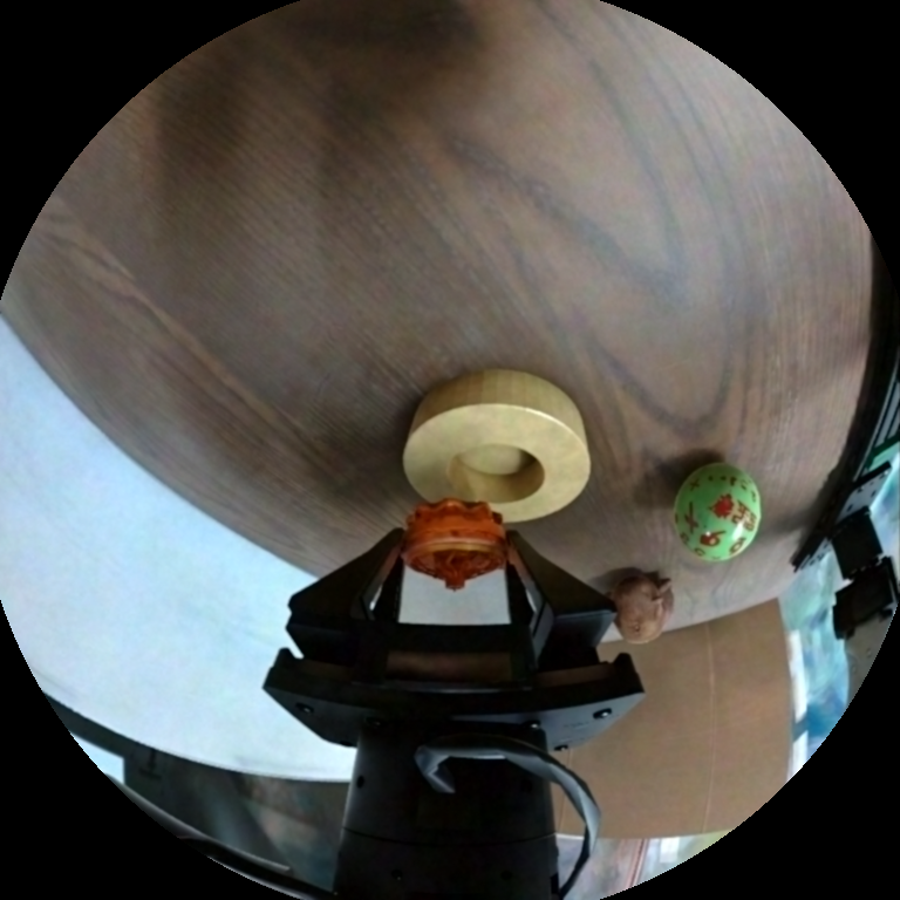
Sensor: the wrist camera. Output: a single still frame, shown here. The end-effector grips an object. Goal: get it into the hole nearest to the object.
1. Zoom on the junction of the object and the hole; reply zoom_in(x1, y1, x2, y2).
zoom_in(320, 380, 630, 690)
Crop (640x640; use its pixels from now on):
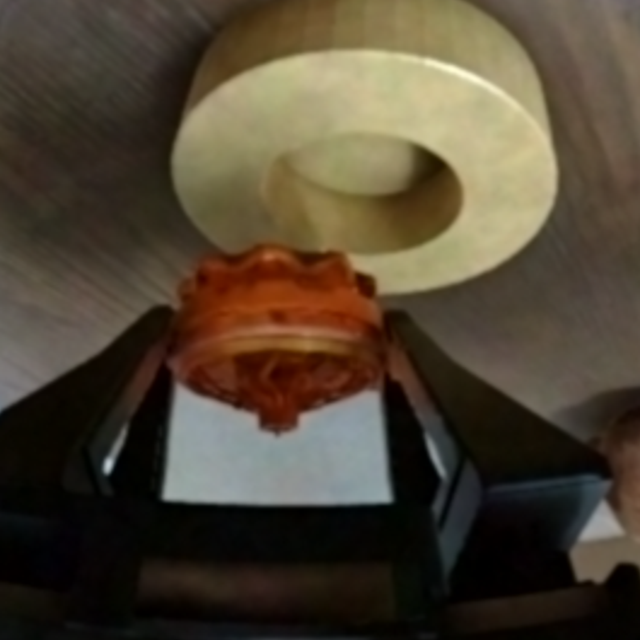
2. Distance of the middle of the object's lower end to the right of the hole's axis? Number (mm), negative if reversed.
-19.3
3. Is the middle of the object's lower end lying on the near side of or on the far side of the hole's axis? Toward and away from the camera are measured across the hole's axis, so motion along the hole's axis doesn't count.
Far side
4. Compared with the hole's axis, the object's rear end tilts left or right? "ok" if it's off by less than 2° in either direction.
Right
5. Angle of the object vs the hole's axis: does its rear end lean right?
Yes
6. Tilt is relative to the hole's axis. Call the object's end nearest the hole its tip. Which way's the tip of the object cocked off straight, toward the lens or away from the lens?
Toward
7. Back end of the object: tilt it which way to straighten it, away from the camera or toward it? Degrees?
Toward the camera, 3°
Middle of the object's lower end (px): x=277, y=290
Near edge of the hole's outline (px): x=374, y=132
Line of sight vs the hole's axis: 53°
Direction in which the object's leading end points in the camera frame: [0.00, -0.79, 0.61]
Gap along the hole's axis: 26.2 mm
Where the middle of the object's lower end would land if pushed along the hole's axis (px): x=289, y=206
